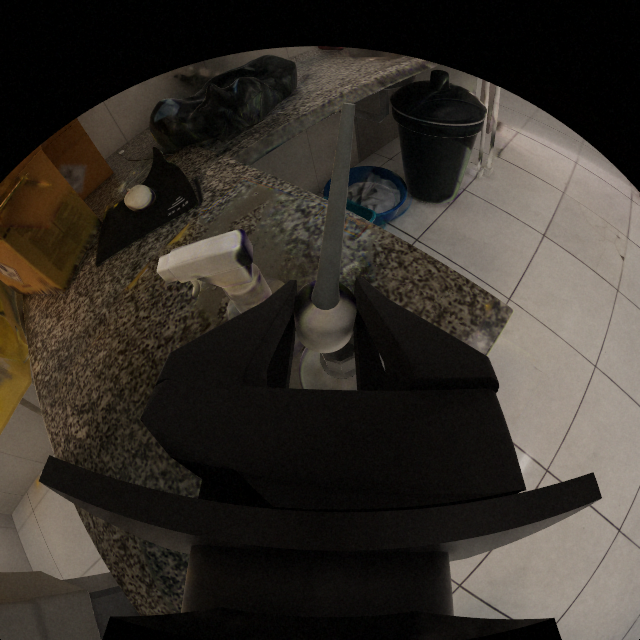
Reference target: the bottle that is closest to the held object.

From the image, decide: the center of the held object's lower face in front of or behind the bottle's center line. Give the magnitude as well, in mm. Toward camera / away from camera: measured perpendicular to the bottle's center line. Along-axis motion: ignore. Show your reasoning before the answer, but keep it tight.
Leading end at (324, 326), bottle at (339, 344)
Gap along the axis ≈ 16.9 mm
Pushed straight on, it lands at (329, 342)
Its miss has a component of 5.2 px away from the viewer
Scale that way ≈ 1.88 px/mm
Offset = 5.2 / 1.88 = 2.8 mm
Final answer: Behind, 2.8 mm

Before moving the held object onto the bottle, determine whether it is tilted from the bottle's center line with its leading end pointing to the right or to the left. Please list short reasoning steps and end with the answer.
Leading end at (324, 326)
50 mm back along its center line: (328, 249)
If it were straight, that would be at (299, 253)
The difference has a component of 28.7 px to the right
At about 3.3 px/mm, that's 28.7 / 3.3 = 8.7 mm
Its upper end leans asin(8.7 / 50) = 10° that way, so its leading end points to the left
Final answer: Left

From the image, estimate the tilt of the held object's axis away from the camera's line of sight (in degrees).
28 deg

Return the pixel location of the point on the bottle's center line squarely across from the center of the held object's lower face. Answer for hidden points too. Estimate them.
(335, 329)
